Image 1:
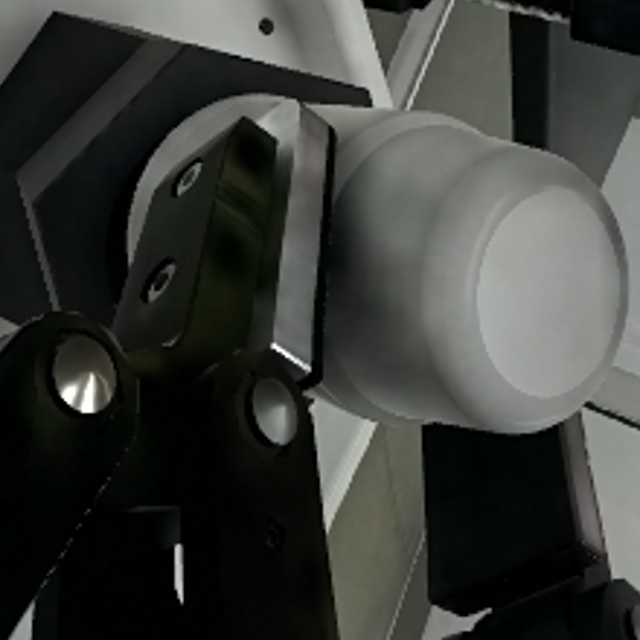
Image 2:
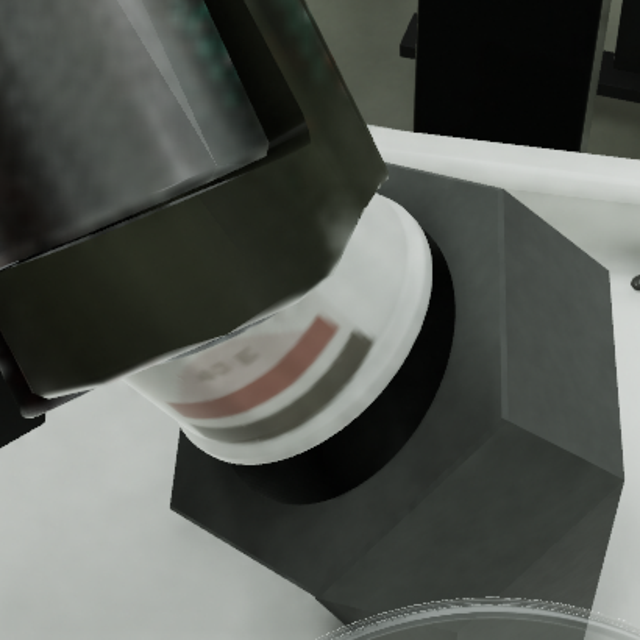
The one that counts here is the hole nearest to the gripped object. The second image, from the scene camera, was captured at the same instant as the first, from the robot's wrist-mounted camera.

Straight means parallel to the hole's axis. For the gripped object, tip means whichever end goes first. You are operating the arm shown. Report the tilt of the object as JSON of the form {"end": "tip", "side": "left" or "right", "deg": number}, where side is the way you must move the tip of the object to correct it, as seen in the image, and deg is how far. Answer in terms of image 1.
{"end": "tip", "side": "right", "deg": 10}
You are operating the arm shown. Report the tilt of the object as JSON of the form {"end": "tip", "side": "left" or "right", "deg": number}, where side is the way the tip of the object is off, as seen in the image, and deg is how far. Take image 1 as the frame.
{"end": "tip", "side": "left", "deg": 10}
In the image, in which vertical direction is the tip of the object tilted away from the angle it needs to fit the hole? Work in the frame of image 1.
Down
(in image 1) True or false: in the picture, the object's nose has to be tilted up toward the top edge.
True
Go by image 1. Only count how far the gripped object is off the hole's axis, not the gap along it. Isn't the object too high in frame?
Yes
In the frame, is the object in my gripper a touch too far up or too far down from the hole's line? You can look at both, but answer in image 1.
up
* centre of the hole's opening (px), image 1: [239, 240]
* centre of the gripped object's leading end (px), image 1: [252, 227]
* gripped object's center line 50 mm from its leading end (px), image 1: [435, 267]
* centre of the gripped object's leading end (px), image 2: [307, 326]
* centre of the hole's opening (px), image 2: [330, 350]
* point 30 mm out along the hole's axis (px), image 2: [176, 275]
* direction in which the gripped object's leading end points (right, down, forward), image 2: [0.45, 0.59, 0.67]
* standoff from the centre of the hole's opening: 4 mm
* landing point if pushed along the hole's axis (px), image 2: [324, 335]
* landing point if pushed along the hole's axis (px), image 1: [245, 223]
